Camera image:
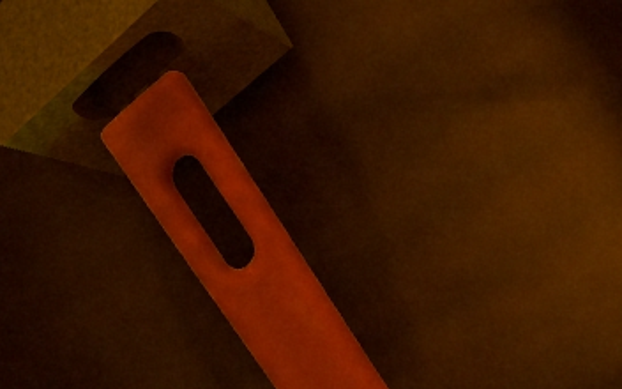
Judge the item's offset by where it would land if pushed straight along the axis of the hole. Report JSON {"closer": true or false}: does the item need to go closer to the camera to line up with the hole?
{"closer": false}

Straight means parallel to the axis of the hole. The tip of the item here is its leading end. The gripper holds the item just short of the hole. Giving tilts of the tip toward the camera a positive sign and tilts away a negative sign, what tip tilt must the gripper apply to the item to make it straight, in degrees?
-10°

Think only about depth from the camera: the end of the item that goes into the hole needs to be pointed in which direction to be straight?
Away from the camera

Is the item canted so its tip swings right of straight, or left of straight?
Left

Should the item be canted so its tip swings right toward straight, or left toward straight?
Right

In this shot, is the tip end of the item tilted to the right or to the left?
It's tilted to the left.
